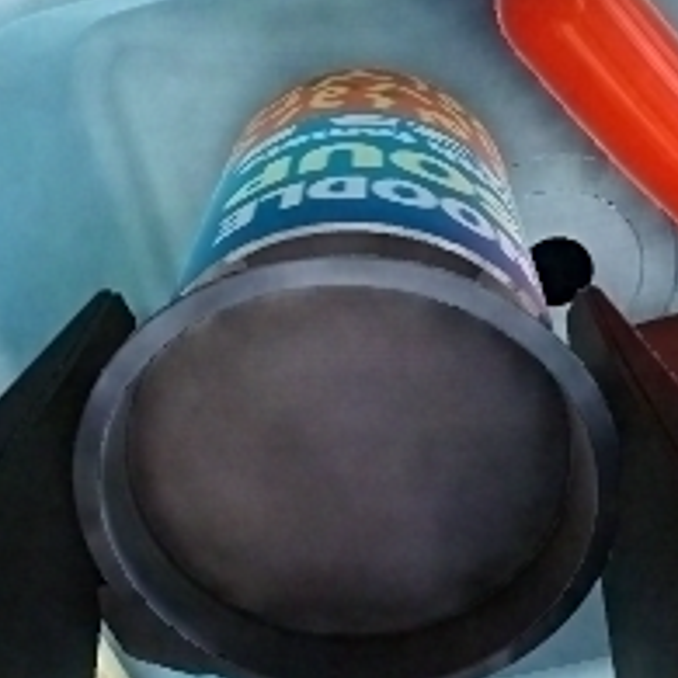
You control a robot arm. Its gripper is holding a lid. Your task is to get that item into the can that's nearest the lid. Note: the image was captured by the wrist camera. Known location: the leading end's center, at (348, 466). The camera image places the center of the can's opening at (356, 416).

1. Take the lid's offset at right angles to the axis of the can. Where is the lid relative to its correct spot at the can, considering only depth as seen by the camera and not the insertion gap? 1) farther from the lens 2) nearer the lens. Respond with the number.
2
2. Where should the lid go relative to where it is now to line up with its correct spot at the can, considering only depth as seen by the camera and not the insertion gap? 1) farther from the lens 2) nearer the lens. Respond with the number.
1
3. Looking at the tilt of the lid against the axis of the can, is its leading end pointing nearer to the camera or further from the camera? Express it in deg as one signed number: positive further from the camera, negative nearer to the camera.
6
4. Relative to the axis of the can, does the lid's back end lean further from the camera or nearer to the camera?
Nearer
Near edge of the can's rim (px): (365, 228)
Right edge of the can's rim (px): (561, 421)
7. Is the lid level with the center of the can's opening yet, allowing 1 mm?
No
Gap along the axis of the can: 16 mm
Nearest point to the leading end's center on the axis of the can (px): (353, 485)
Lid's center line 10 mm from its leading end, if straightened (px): (346, 516)
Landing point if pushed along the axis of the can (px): (352, 397)
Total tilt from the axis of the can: 6 degrees
